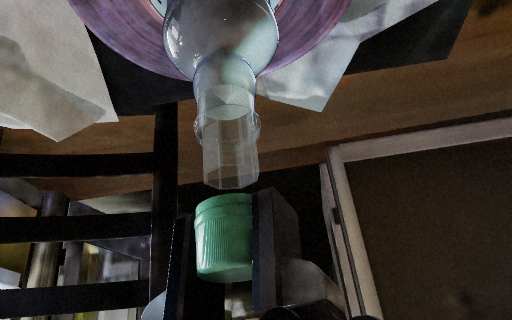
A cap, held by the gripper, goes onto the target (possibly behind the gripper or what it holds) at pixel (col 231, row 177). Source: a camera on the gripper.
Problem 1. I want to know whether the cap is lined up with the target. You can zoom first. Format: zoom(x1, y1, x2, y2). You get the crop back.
zoom(130, 120, 330, 320)
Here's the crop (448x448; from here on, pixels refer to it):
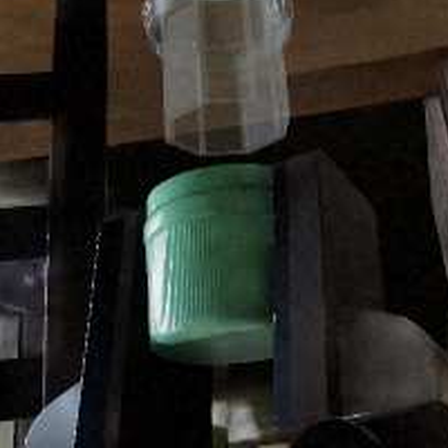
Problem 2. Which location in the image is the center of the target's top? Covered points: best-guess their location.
(226, 128)
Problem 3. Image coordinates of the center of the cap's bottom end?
(227, 197)
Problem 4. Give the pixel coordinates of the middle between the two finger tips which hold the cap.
(239, 210)
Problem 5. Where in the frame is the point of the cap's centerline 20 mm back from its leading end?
(238, 327)
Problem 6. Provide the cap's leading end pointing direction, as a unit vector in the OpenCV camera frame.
[-0.11, -0.86, 0.50]
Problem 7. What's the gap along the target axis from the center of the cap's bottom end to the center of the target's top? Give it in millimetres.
9.5 mm
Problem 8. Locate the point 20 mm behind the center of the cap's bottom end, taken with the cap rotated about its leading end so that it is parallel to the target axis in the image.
(236, 327)
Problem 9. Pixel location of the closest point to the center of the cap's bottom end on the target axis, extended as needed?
(230, 184)
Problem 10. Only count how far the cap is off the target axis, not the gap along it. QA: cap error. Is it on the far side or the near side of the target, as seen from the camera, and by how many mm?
Far side, 4.8 mm
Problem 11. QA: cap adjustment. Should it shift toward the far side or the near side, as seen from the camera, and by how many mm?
Near side, 4.8 mm
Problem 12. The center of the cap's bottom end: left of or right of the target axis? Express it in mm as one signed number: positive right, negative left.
-0.6
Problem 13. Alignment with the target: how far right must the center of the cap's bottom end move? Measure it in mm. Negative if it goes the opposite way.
0.6
